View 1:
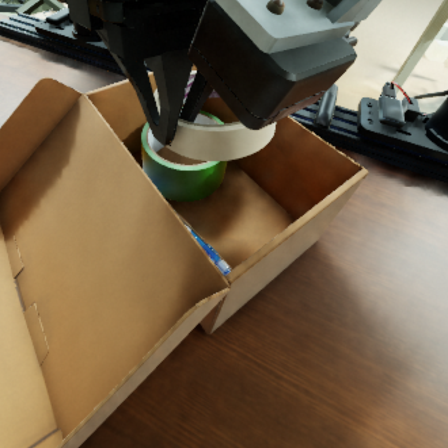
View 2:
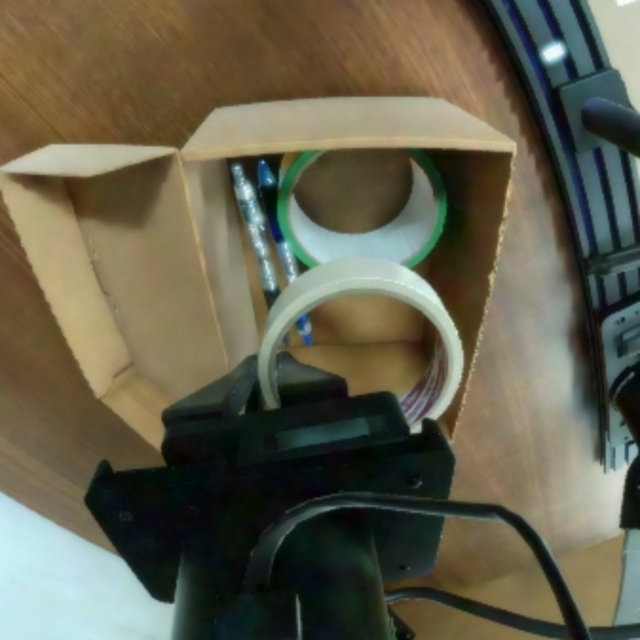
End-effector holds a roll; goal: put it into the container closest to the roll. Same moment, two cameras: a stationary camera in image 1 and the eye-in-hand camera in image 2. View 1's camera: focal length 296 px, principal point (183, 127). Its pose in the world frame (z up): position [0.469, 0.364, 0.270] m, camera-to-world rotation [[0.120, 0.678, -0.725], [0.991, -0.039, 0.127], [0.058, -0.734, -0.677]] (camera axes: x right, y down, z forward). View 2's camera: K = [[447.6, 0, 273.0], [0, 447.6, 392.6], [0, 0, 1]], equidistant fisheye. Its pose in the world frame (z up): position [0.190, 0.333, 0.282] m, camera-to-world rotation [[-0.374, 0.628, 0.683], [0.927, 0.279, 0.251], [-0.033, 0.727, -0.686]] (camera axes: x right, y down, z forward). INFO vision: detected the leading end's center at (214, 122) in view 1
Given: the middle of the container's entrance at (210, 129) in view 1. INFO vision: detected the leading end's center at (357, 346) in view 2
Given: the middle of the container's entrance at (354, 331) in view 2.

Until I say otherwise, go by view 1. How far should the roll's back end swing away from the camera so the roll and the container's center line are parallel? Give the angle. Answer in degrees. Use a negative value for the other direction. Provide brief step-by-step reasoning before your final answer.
If it were straight, the roll would be seen about 49° from end-on
It's seen about 56° from end-on
Its back end leans 56 - 49 = 7° away from the camera, so its leading end points toward the camera
Final answer: -7
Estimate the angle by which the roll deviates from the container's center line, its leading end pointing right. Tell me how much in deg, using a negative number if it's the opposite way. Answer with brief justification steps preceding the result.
Leading end at (214, 122)
20 mm back along its center line: (214, 99)
If it were straight, that would be at (217, 101)
The difference has a component of 3.9 px left
At about 1.38 px/mm, that's 3.9 / 1.38 = 2.8 mm
Its back end leans asin(2.8 / 20) = 8° that way, so its leading end points right
Final answer: 8
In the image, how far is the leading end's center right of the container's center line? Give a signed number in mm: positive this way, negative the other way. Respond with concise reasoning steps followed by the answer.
Leading end at (214, 122), container at (210, 129)
Gap along the axis ≈ 8.9 mm
Pushed straight in, it lands at (212, 130)
Its miss has a component of 2.2 px right
Scale that way ≈ 1.27 px/mm
Offset = 2.2 / 1.27 = 1.7 mm
Final answer: 1.7
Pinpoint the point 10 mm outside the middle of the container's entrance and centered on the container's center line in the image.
(212, 120)
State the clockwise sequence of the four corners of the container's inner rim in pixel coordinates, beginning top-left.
(86, 95), (203, 58), (361, 170), (224, 278)
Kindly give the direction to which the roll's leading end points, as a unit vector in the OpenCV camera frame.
[0.06, 0.82, 0.58]
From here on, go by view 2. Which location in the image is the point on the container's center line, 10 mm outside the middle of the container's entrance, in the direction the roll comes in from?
(356, 344)
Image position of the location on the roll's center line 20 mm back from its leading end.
(361, 369)
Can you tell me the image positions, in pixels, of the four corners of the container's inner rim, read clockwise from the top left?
(181, 163), (510, 150), (450, 437), (250, 448)
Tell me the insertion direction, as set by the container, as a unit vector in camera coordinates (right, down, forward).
[0.03, -0.73, 0.69]
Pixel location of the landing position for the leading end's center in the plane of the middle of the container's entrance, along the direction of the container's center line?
(355, 334)
